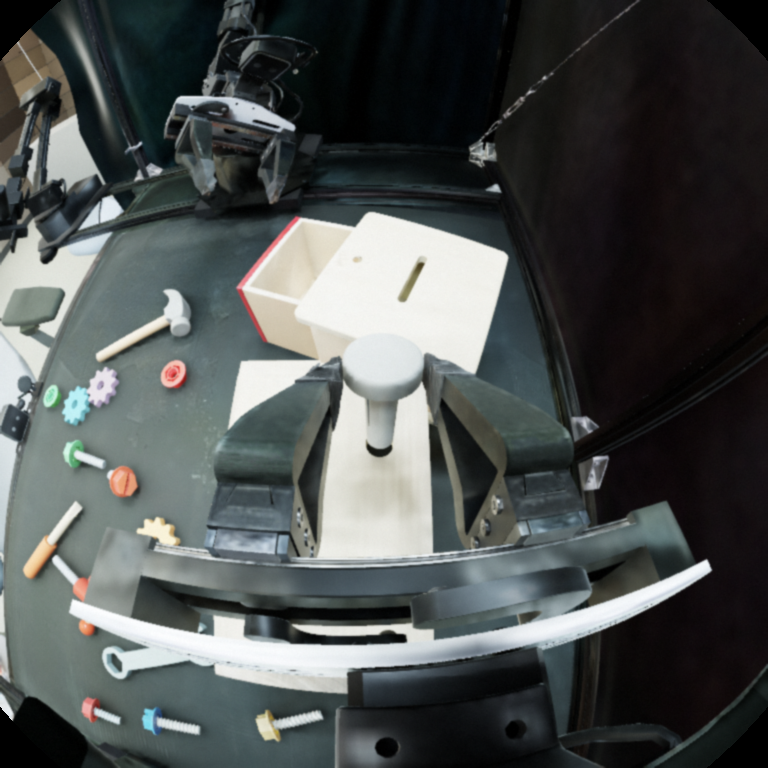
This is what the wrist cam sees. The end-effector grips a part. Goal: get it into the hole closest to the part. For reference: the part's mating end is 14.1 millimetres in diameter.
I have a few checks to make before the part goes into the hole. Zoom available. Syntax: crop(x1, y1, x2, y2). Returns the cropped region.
crop(320, 350, 450, 480)
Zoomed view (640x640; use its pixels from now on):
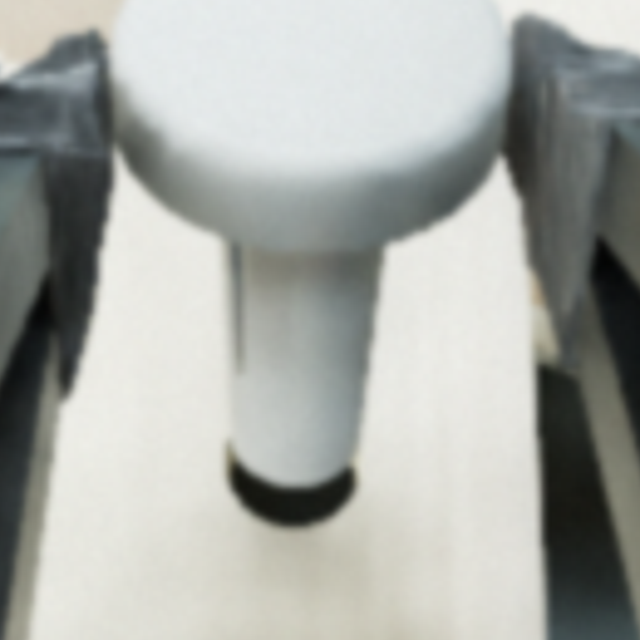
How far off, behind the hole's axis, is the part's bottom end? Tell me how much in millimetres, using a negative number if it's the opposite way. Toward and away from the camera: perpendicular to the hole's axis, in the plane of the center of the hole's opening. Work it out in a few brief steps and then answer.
Lower end at (294, 436), hole at (293, 461)
Gap along the axis ≈ 23.5 mm
Pushed straight in, it lands at (293, 493)
Its miss has a component of 32.0 px toward the viewer
Scale that way ≈ 8.03 px/mm
Offset = 32.0 / 8.03 = 4.0 mm
Answer: -4.0
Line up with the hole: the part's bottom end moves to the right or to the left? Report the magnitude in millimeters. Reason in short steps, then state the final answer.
Lower end at (294, 436), hole at (293, 461)
Gap along the axis ≈ 23.5 mm
Pushed straight in, it lands at (293, 493)
Its miss has a component of 1.0 px to the right
Scale that way ≈ 8.38 px/mm
Offset = 1.0 / 8.38 = 0.1 mm
Answer: 0.1 mm left
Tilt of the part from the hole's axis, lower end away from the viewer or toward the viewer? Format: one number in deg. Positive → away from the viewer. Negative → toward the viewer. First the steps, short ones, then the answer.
If it were straight, the part would be seen about 17° from end-on
It's seen about 37° from end-on
Its tail end leans 37 - 17 = 20° away from the viewer, so its lower end points toward the viewer
Answer: -20
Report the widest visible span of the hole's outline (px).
137
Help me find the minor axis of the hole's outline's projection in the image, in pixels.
130
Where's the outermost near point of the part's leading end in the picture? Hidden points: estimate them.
(293, 489)
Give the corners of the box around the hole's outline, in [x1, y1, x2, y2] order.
[224, 396, 361, 527]
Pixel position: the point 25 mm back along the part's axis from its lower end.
(301, 277)
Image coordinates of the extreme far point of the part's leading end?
(296, 386)
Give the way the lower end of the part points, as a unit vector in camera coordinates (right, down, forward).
[-0.04, 0.72, 0.69]
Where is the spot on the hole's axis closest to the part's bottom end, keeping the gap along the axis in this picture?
(294, 400)
